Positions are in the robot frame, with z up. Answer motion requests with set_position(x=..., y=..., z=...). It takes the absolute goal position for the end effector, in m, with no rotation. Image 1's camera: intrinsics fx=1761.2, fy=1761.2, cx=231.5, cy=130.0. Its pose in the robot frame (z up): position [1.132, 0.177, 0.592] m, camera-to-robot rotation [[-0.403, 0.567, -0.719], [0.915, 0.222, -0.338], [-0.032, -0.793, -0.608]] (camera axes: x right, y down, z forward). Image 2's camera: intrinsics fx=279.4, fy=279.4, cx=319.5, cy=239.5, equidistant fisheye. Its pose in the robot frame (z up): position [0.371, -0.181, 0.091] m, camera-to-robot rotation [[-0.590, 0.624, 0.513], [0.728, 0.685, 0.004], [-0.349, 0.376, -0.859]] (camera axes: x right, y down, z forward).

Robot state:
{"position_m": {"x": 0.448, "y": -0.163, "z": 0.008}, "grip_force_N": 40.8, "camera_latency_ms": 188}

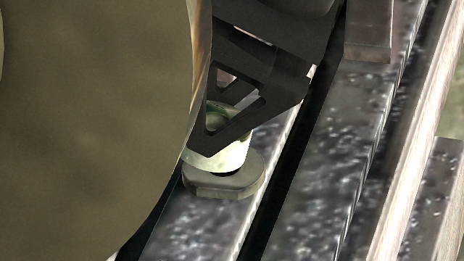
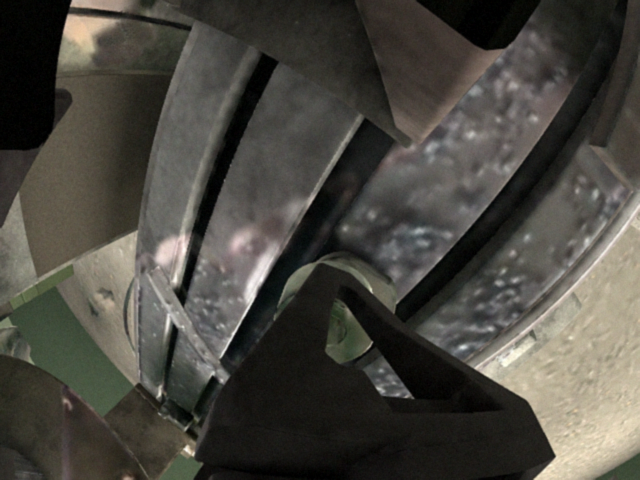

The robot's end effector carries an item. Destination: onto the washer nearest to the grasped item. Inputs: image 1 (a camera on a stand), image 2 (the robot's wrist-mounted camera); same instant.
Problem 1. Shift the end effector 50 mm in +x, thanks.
set_position(x=0.498, y=-0.163, z=0.008)
